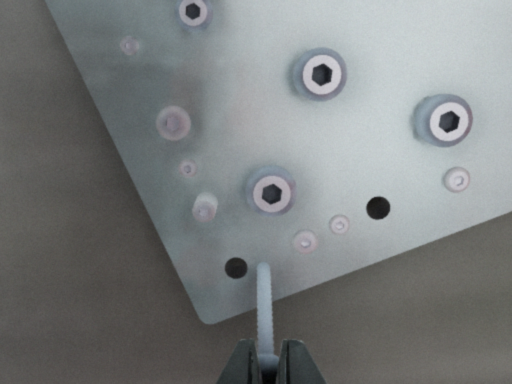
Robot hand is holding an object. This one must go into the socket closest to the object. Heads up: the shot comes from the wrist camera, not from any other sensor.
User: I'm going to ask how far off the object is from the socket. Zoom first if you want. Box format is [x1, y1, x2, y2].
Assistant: [180, 220, 320, 360]
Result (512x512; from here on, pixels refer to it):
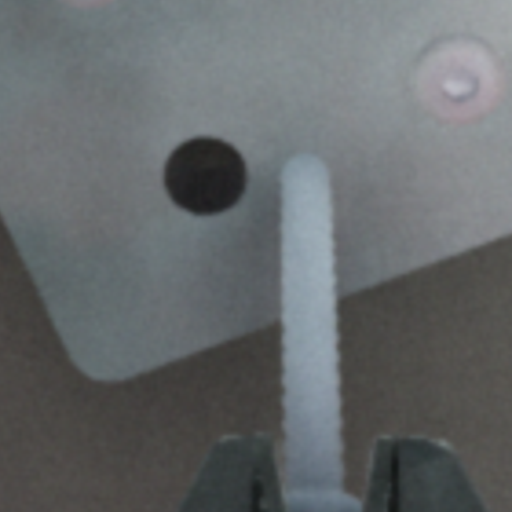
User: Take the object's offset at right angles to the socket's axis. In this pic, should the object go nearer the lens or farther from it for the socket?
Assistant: Farther
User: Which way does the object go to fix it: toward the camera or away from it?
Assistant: Away from the camera, 0.9 mm.
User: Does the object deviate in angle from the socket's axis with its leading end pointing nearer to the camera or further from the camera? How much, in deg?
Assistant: nearer, 13 deg
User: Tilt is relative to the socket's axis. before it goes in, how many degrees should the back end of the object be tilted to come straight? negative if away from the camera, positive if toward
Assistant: +13°
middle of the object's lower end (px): [305, 170]
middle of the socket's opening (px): [205, 176]
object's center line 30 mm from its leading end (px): [314, 480]
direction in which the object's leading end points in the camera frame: [0.00, -0.44, 0.90]
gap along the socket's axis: 1.2 mm
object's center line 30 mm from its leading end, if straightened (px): [320, 374]
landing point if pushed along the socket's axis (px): [304, 164]
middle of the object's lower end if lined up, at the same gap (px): [205, 182]
